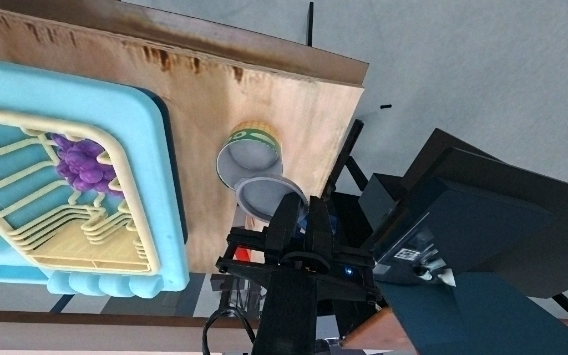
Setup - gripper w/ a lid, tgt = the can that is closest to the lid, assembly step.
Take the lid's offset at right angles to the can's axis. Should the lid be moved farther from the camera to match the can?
No
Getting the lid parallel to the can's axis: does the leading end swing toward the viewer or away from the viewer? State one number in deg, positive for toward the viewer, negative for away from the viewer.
-12.2
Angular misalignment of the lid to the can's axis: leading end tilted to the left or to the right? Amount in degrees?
Right, 10.8 degrees
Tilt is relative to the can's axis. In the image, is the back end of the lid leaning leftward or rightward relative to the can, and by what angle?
Leftward, 10.8°
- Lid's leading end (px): (273, 196)
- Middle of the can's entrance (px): (250, 169)
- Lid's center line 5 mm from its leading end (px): (272, 201)
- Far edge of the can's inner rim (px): (248, 193)
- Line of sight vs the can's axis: 33.5 degrees
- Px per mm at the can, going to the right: 1.0
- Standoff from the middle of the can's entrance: 29.1 mm
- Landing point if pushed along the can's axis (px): (274, 178)
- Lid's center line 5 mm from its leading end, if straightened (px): (273, 200)
